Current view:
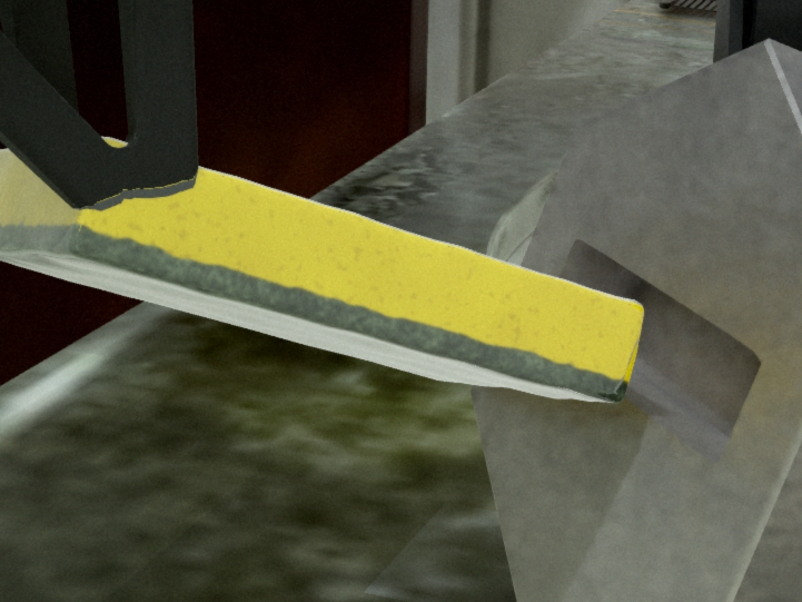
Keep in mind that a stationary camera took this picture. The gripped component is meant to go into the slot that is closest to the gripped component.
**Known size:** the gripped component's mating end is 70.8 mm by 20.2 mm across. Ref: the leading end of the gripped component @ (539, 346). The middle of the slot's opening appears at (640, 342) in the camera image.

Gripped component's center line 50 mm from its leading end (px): (314, 281)
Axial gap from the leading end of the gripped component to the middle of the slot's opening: 7 mm
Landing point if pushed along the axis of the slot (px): (567, 354)
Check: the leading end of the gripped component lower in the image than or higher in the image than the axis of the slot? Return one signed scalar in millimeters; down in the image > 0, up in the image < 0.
6
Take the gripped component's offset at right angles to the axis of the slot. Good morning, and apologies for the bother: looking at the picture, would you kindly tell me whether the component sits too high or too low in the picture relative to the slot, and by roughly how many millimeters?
Too low, by 6 mm
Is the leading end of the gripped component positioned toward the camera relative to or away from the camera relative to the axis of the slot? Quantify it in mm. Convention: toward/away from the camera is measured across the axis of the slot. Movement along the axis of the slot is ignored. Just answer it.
Away, 24 mm
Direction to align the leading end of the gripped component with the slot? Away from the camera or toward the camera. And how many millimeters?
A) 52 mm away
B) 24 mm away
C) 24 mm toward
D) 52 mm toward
C
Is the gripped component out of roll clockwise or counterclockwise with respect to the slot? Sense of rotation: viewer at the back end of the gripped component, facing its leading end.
Counterclockwise
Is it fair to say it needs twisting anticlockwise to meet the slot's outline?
No
